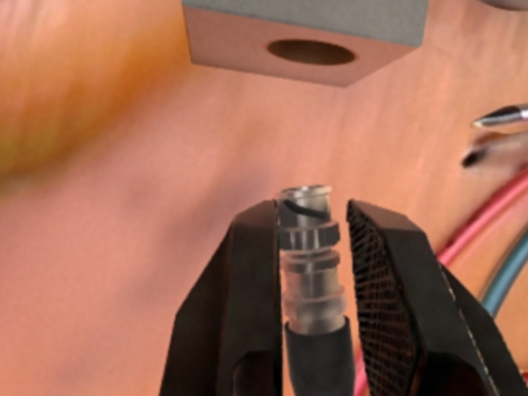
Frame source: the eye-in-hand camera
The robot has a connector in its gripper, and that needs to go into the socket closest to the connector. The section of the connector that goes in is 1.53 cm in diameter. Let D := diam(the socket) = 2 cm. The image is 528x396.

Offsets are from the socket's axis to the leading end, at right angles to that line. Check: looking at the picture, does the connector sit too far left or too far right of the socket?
Too far right
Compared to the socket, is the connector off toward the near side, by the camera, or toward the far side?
Toward the near side, 5.6 mm.
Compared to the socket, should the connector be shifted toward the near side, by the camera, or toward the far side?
Toward the far side, 5.6 mm.
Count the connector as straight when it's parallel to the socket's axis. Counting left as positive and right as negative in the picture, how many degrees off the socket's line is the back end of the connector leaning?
-14°
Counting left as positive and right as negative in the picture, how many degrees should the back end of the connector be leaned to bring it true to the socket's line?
14°
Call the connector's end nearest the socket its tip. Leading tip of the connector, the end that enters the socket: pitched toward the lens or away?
Toward the lens
